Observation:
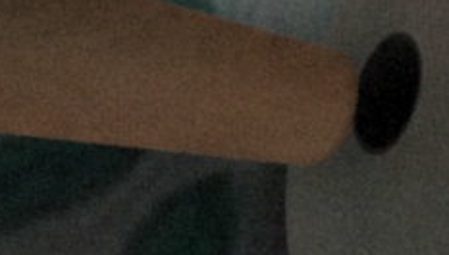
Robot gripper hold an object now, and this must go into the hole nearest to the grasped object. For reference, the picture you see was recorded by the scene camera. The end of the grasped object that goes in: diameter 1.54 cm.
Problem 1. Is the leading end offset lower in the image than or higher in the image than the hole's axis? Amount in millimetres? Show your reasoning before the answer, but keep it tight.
Leading end at (343, 108), hole at (385, 89)
Gap along the axis ≈ 6.1 mm
Pushed straight in, it lands at (375, 115)
Its miss has a component of 27.8 px toward the bottom of the picture
Scale that way ≈ 6.96 px/mm
Offset = 27.8 / 6.96 = 4.0 mm
So: 4.0 mm lower
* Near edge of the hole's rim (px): (416, 95)
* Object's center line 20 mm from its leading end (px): (212, 83)
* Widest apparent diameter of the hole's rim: 115 px
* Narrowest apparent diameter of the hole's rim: 57 px
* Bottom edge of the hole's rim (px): (370, 148)
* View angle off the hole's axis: 56°
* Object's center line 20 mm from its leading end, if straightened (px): (212, 81)
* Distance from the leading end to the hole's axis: 4.1 mm
